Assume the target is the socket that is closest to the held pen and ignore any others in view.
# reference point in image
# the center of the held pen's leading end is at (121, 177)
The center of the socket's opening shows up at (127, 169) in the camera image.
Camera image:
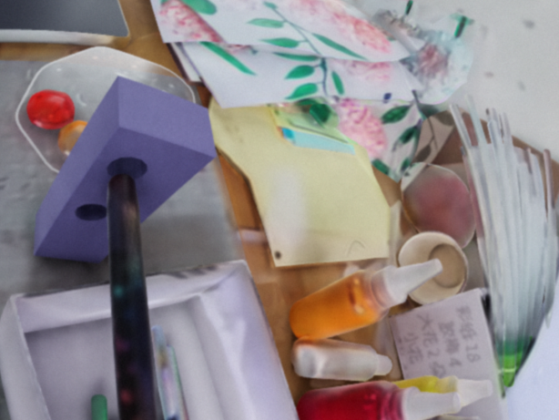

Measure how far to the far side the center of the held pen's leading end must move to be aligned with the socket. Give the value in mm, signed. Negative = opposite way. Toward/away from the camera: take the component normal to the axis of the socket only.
-4.4
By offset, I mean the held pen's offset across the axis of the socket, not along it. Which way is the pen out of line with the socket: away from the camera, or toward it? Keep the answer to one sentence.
It is out of line away from the camera.
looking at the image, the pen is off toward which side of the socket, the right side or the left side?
the left side
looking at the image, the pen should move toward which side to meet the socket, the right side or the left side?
the right side
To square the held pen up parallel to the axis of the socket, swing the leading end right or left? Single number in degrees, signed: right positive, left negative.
1
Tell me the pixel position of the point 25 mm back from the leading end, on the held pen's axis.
(124, 240)
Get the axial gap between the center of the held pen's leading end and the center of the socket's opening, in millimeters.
0.5
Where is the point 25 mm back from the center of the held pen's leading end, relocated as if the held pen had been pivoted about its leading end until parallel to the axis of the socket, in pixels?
(123, 240)
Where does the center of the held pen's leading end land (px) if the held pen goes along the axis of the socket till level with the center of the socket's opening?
(121, 176)
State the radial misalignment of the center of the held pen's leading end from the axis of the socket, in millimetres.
4.9
